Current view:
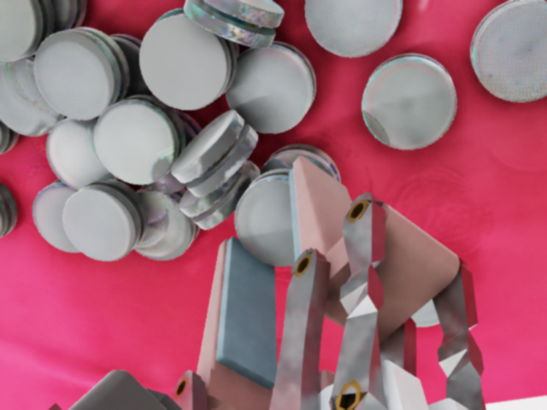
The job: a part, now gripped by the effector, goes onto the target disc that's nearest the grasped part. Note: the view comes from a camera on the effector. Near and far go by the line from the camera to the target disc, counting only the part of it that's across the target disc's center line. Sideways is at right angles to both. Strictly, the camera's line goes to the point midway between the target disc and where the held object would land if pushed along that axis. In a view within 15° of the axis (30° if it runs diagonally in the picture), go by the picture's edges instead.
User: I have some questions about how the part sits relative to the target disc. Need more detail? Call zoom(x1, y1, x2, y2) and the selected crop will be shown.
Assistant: zoom(220, 140, 370, 290)
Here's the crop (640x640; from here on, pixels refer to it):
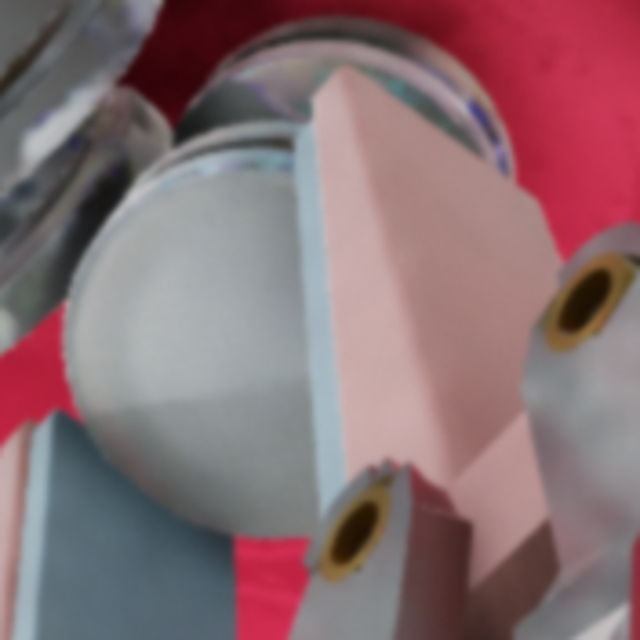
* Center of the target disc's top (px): [322, 226]
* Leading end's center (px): [284, 303]
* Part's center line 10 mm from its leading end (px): [264, 346]
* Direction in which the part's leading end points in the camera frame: [0.18, -0.35, 0.92]
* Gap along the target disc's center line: 18 mm
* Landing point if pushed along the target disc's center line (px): [323, 224]

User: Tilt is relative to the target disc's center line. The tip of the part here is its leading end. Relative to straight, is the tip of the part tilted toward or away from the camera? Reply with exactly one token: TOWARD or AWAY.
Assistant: AWAY

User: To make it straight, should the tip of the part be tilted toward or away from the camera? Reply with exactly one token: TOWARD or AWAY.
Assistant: TOWARD

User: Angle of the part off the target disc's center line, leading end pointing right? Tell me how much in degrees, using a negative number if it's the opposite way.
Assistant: -1
